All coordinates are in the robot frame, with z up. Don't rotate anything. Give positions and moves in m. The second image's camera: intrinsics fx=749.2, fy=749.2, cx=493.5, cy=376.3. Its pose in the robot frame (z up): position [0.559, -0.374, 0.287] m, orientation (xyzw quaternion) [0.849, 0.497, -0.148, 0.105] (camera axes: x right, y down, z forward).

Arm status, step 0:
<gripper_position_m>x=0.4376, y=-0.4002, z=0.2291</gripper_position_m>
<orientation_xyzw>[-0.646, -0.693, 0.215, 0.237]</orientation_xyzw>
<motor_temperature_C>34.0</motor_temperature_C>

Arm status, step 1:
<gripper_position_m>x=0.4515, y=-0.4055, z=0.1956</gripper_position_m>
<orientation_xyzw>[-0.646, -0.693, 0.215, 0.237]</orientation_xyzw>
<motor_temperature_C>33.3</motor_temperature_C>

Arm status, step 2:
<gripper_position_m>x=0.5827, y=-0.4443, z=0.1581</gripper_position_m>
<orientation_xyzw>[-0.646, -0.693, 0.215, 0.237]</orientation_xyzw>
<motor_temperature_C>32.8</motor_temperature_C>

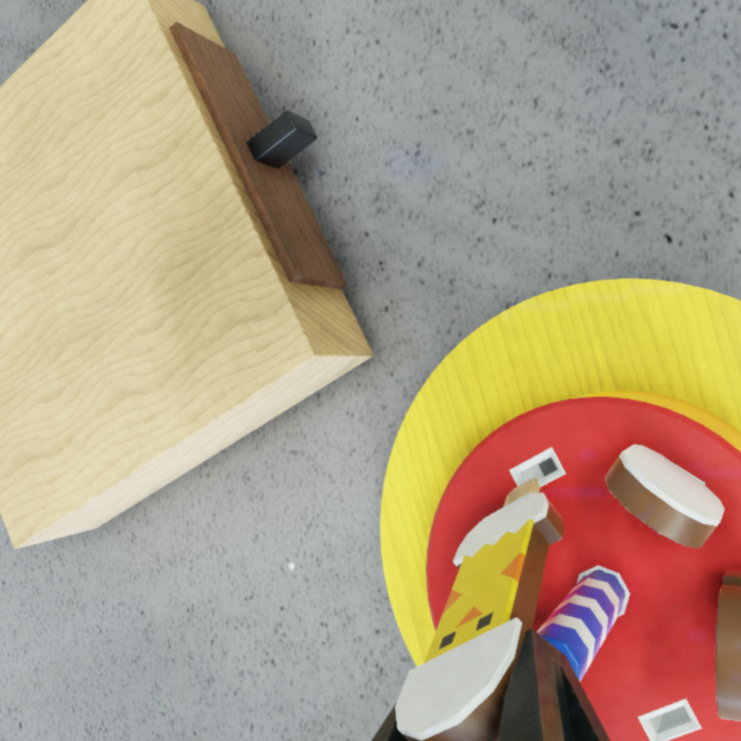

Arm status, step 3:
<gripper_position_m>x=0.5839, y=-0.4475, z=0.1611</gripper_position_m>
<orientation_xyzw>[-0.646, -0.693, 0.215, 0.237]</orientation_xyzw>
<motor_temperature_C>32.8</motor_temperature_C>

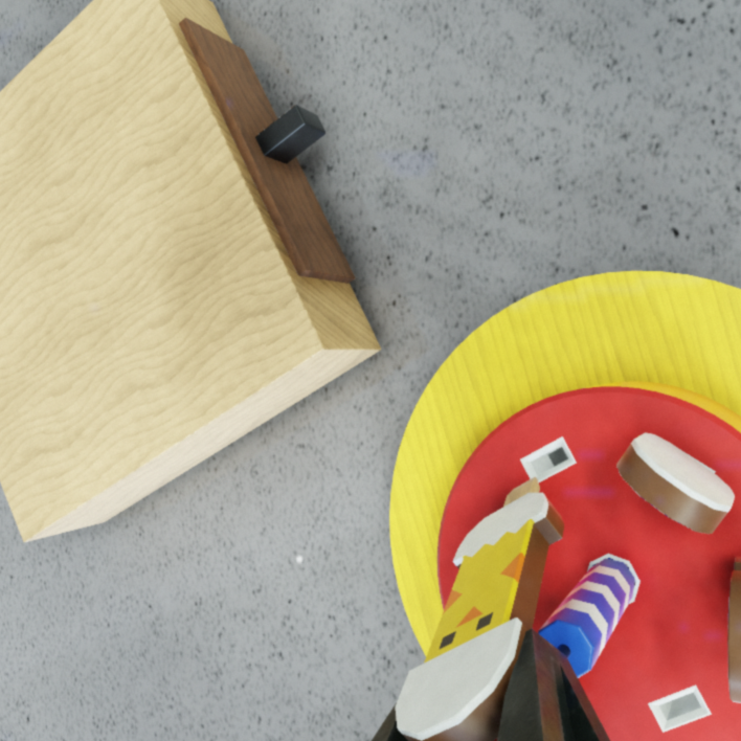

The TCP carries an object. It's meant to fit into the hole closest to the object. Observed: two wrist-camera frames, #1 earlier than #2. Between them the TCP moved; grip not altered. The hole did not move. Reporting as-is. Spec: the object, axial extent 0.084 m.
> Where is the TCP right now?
x=0.5839, y=-0.4475, z=0.1611
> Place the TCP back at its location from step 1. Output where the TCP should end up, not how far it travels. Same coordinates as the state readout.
x=0.4515, y=-0.4055, z=0.1956
